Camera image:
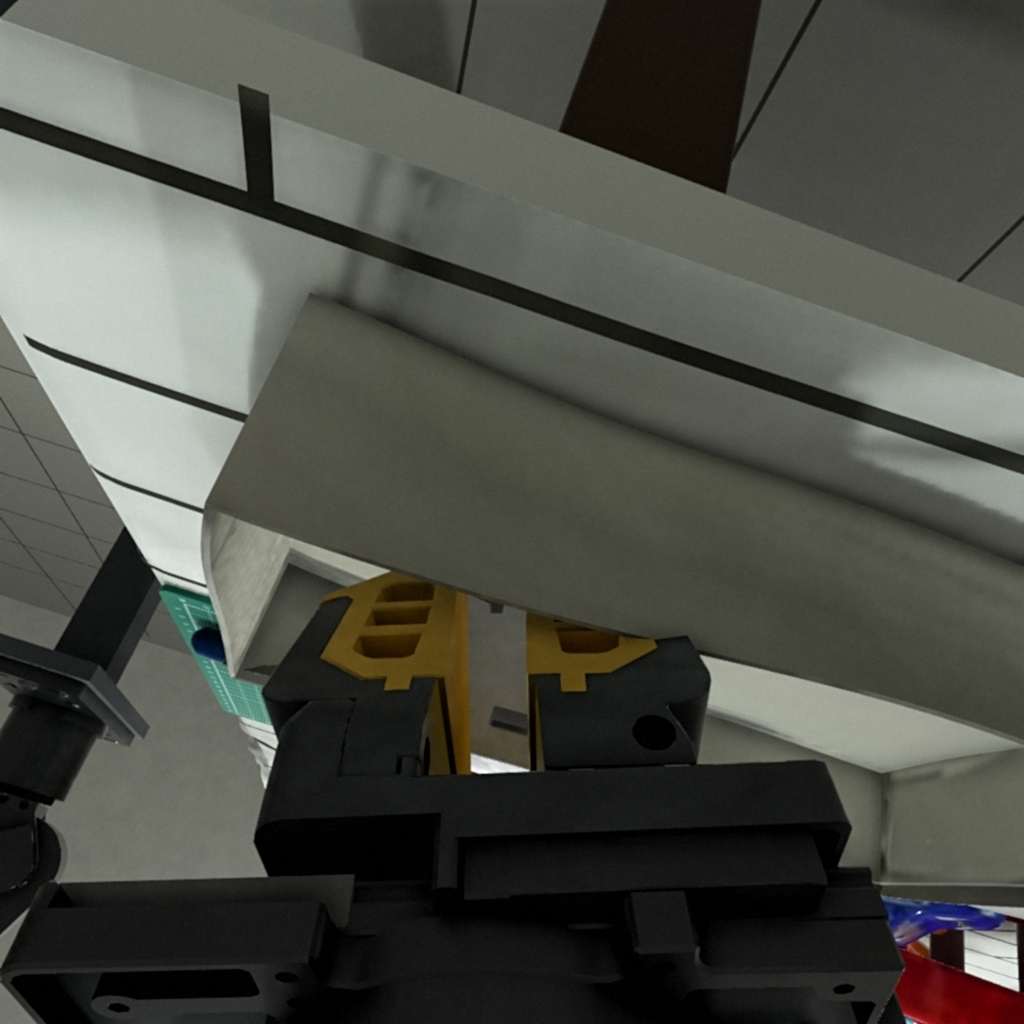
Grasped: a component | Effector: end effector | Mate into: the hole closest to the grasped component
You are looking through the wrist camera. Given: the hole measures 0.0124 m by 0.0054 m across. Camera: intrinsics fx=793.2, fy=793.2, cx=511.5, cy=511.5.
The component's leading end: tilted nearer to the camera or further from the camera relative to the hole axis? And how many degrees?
6.7 degrees nearer
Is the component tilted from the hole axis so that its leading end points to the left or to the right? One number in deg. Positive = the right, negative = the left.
0.7
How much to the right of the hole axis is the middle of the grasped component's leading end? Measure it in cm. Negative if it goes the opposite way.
-0.74
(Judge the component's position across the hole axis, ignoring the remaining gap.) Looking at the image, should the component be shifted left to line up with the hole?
No
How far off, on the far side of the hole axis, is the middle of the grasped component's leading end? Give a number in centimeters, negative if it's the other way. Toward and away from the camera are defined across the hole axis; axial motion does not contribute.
1.91
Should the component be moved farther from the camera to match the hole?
No
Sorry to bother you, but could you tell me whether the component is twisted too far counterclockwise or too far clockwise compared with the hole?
Counterclockwise
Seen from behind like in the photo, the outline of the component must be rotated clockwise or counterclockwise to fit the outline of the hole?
clockwise
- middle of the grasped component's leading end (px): (496, 606)
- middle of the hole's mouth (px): (513, 721)
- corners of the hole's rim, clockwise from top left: (493, 705), (539, 717), (534, 737), (488, 725)
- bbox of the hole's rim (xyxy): [488, 705, 539, 737]
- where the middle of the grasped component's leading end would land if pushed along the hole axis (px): (493, 648)
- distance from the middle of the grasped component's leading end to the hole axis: 2.05 cm
